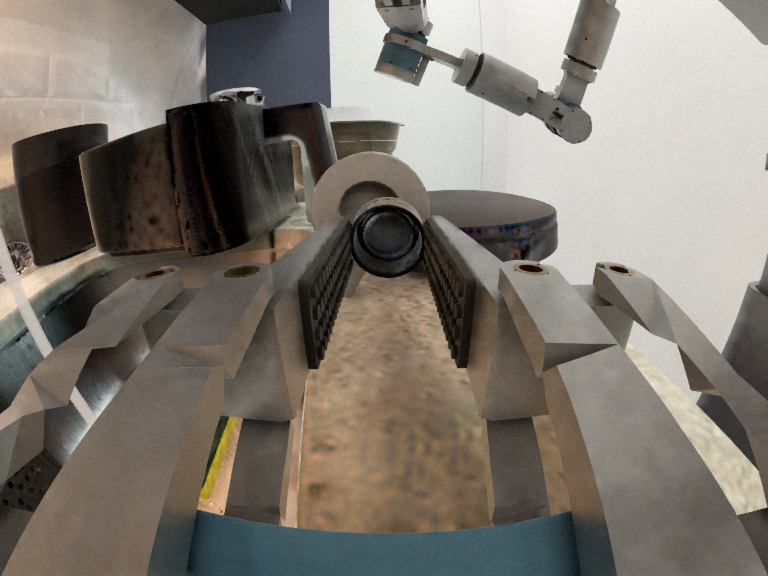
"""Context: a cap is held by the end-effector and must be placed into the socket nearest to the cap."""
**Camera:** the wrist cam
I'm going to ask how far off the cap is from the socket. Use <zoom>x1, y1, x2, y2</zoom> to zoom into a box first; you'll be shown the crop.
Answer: <zoom>330, 130, 500, 300</zoom>
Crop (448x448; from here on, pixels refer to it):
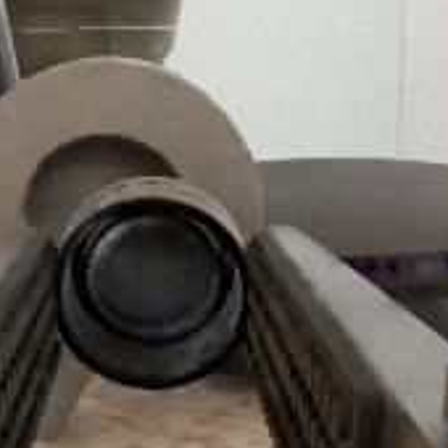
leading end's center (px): (152, 265)
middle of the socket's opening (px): (104, 218)
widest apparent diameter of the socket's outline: 172 px
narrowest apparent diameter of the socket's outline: 163 px
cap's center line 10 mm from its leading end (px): (152, 287)
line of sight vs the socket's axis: 12.3°
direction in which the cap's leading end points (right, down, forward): [0.01, -0.48, 0.88]
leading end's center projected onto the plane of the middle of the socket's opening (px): (151, 234)
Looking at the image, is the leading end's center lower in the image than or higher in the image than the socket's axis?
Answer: lower
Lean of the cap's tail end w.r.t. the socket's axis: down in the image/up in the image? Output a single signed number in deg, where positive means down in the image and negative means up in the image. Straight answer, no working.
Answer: 3.7
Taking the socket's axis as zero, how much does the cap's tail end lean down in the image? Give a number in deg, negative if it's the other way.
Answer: 3.7
